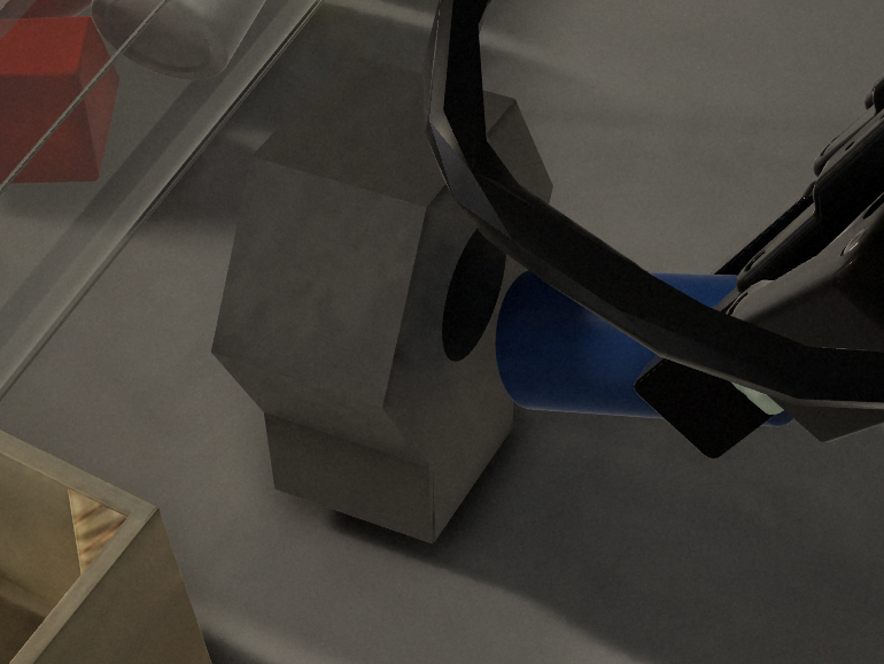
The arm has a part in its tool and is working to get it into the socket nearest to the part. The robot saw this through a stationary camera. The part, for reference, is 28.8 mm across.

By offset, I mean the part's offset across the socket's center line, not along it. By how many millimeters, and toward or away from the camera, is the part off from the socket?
2.8 mm away from the camera.
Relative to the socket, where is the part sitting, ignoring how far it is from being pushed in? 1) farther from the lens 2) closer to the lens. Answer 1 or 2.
1
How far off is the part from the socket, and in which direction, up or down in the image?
6.3 mm down
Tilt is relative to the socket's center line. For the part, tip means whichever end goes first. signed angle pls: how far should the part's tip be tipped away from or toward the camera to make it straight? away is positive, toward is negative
-13.4°
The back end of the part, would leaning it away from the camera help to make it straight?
Yes
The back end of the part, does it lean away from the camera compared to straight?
No
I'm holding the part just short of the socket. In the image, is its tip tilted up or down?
Down
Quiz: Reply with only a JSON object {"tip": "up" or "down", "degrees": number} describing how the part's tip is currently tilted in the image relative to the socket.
{"tip": "down", "degrees": 12.2}
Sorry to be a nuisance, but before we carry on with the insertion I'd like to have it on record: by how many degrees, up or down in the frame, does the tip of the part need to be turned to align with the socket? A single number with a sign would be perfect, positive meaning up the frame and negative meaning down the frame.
+12.2°
